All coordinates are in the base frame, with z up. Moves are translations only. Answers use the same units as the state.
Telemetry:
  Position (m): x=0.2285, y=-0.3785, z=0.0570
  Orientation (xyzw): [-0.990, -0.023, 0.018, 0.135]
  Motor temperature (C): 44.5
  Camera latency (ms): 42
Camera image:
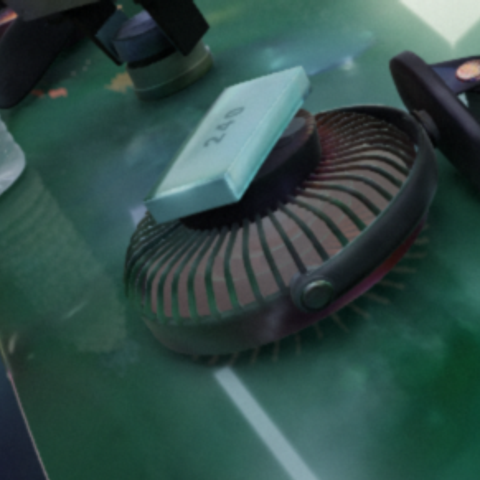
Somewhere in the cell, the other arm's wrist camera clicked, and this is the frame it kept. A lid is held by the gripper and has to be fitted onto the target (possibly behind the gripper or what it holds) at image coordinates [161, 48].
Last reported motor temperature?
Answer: 44.5 C
